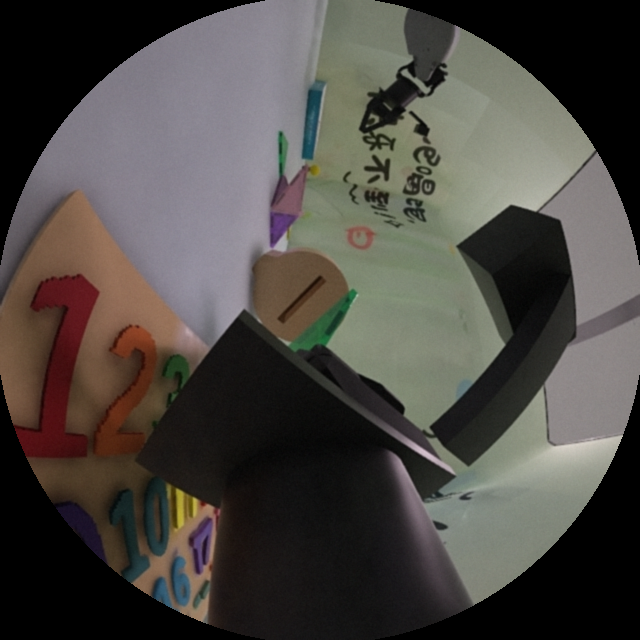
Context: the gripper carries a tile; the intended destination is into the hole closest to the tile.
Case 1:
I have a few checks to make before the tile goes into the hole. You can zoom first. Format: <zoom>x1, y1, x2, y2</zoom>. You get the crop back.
<zoom>210, 210, 390, 390</zoom>
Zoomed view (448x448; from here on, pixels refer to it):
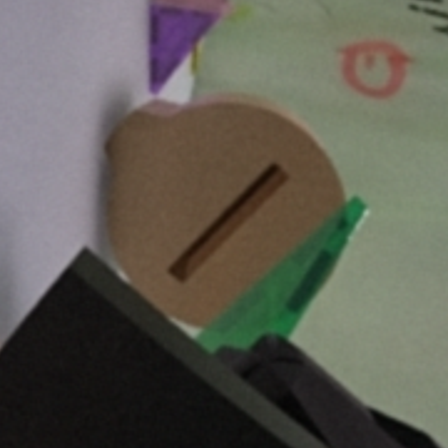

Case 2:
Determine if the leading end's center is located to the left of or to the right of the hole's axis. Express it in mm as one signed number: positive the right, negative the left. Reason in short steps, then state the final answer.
Leading end at (276, 275), hole at (225, 225)
Gap along the axis ≈ 95.5 mm
Pushed straight in, it lands at (269, 194)
Its miss has a component of 41.7 px to the right
Scale that way ≈ 2.09 px/mm
Offset = 41.7 / 2.09 = 20.0 mm
Final answer: +20.0

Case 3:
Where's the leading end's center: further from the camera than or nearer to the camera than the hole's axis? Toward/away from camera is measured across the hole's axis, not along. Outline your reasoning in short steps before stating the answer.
Leading end at (276, 275), hole at (225, 225)
Gap along the axis ≈ 95.5 mm
Pushed straight in, it lands at (269, 194)
Its miss has a component of 32.7 px nearer to the camera
Scale that way ≈ 2.0 px/mm
Offset = 32.7 / 2.0 = 16.4 mm
Final answer: Nearer

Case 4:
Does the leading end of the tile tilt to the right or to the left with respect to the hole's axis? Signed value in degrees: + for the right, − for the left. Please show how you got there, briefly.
Leading end at (276, 275)
30 mm back along its center line: (275, 324)
If it were straight, that would be at (279, 320)
The difference has a component of 4.1 px to the left
At about 3.78 px/mm, that's 4.1 / 3.78 = 1.1 mm
Its back end leans asin(1.1 / 30) = 2° that way, so its leading end points to the right
Final answer: +2

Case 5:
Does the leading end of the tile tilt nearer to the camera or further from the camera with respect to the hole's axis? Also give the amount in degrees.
Nearer, 2°

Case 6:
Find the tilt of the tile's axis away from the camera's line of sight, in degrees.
26°

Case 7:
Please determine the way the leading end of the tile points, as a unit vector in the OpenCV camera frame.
[0.01, -0.43, 0.90]
